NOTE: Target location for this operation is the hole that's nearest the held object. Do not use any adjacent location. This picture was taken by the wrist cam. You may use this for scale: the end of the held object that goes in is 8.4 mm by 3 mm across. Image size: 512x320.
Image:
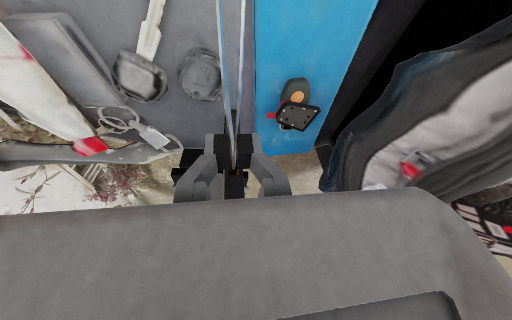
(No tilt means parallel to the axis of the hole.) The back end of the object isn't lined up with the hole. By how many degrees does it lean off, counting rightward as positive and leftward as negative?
-5°

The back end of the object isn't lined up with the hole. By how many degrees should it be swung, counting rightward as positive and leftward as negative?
+5°

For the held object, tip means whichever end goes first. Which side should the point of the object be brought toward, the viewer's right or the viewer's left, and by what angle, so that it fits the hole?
The viewer's left, 5°

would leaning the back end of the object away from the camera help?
yes
